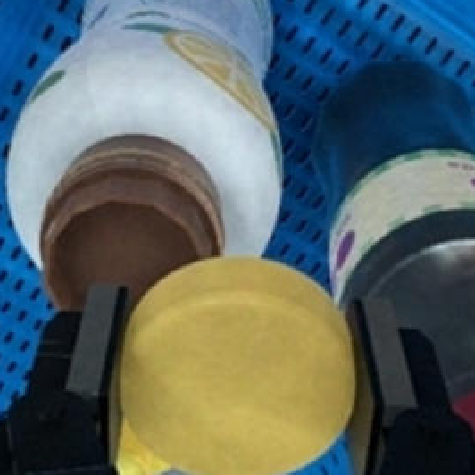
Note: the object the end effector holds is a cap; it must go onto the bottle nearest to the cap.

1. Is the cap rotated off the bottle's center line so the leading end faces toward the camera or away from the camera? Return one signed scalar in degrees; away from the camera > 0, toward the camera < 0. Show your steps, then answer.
Leading end at [237, 350]
10 mm back along its center line: [237, 384]
If it were straight, that would be at [237, 378]
The difference has a component of 5.9 px away from the camera
At about 5.08 px/mm, that's 5.9 / 5.08 = 1.2 mm
Its back end leans asin(1.2 / 10) = 7° that way, so its leading end points toward the camera
=> -7
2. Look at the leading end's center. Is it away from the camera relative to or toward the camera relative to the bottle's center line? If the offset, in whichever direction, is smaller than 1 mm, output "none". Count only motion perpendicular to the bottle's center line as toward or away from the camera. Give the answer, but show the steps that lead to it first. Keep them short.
Leading end at [237, 350], bottle at [125, 274]
Gap along the axis ≈ 33.3 mm
Pushed straight on, it lands at [239, 272]
Its miss has a component of 15.1 px toward the camera
Scale that way ≈ 4.5 px/mm
Offset = 15.1 / 4.5 = 3.4 mm
=> Toward
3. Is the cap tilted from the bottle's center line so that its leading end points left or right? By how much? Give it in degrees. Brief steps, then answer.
Leading end at [237, 350]
10 mm back along its center line: [237, 384]
If it were straight, that would be at [237, 378]
The difference has a component of 0.7 px right
At about 5.84 px/mm, that's 0.7 / 5.84 = 0.1 mm
Its back end leans asin(0.1 / 10) = 1° that way, so its leading end points left
=> Left, 1°
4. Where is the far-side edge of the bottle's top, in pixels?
[118, 348]
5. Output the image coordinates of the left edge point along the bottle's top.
[40, 263]
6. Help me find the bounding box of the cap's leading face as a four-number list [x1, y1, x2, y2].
[125, 252, 351, 438]
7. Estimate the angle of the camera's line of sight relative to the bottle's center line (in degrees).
25°
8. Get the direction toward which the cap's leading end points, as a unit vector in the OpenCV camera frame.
[0.00, -0.60, 0.80]
